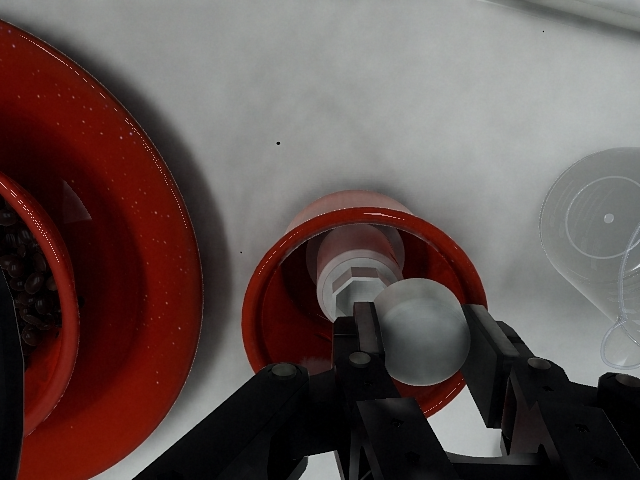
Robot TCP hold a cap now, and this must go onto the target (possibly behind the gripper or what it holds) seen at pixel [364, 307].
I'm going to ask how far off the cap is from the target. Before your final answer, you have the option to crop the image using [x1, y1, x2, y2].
[250, 190, 470, 410]
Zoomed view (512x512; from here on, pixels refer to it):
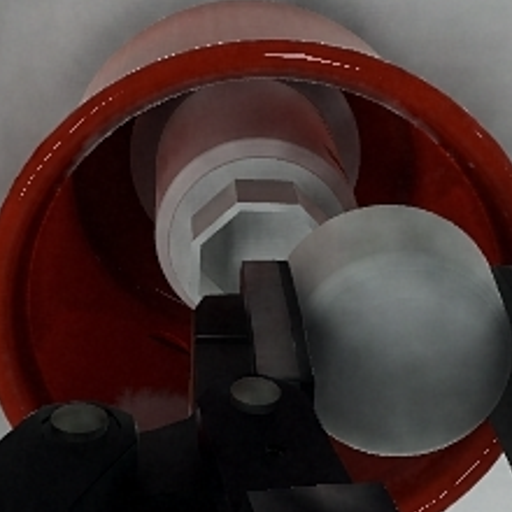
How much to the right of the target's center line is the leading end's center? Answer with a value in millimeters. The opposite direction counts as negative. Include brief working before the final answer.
Leading end at (383,310), target at (265,273)
Gap along the axis ≈ 28.0 mm
Pushed straight on, it lands at (355,238)
Its miss has a component of 95.8 px to the right
Scale that way ≈ 6.03 px/mm
Offset = 95.8 / 6.03 = 15.9 mm
Final answer: 15.9
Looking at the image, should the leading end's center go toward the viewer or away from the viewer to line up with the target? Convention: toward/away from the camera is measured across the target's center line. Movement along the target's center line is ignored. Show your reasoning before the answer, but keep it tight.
Leading end at (383,310), target at (265,273)
Gap along the axis ≈ 28.0 mm
Pushed straight on, it lands at (355,238)
Its miss has a component of 10.6 px toward the viewer
Scale that way ≈ 5.59 px/mm
Offset = 10.6 / 5.59 = 1.9 mm
Final answer: away
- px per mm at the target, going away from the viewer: 5.6
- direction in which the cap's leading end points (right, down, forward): [0.02, -0.28, 0.96]
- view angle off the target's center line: 23°
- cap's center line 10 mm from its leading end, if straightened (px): (395,342)
